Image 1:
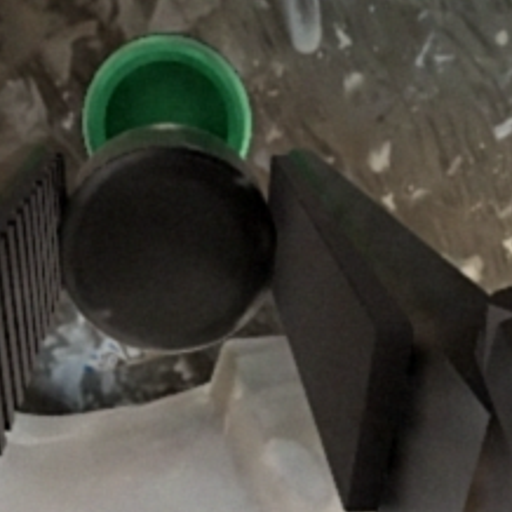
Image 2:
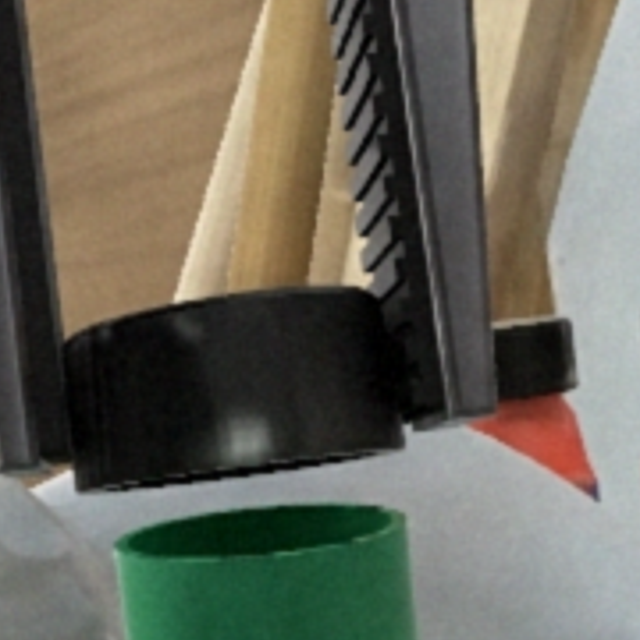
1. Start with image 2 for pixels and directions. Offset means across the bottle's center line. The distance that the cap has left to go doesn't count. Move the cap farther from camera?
No
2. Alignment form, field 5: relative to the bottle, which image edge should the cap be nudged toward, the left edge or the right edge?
Right edge
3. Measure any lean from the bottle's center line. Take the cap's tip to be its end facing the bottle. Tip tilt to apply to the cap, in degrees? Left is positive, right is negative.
+2°
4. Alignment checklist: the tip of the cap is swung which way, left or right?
right
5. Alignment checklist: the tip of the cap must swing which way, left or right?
left
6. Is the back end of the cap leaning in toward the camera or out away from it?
away
